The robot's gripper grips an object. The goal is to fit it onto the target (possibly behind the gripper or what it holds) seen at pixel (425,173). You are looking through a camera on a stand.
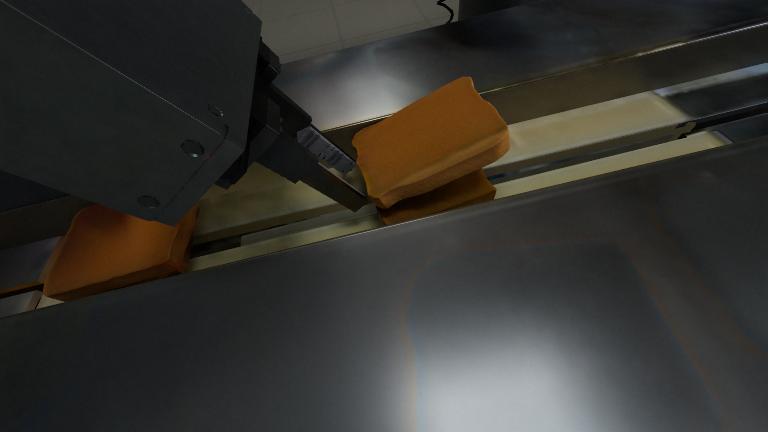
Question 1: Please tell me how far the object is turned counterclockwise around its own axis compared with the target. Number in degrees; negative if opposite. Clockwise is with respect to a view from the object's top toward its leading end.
-5

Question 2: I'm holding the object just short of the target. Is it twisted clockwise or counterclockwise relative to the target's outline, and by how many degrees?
Clockwise, 5 degrees.

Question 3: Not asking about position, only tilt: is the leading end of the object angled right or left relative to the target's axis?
right

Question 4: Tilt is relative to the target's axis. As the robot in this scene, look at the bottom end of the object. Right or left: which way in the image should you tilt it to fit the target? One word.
left

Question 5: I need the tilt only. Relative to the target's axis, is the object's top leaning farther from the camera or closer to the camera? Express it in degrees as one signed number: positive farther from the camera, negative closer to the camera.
1

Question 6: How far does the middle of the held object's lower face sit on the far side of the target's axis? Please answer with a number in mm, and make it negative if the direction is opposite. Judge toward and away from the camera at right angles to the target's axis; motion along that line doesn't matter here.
3.6

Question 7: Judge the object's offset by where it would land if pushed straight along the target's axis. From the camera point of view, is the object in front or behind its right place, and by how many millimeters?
Behind, 3.6 mm

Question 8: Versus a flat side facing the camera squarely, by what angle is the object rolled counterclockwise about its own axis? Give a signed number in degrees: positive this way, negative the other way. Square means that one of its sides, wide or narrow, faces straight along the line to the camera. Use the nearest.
-1

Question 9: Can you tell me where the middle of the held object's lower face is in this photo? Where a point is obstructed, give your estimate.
(424, 149)

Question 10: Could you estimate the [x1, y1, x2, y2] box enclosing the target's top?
[359, 128, 503, 229]

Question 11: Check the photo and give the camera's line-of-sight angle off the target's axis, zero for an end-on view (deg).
42

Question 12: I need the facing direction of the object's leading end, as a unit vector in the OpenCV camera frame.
[0.43, 0.54, 0.73]

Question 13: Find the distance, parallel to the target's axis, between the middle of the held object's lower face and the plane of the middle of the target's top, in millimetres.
19.7 mm

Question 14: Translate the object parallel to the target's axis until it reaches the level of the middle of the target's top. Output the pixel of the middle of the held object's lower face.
(425, 169)

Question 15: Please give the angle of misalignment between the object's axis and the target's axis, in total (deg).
18
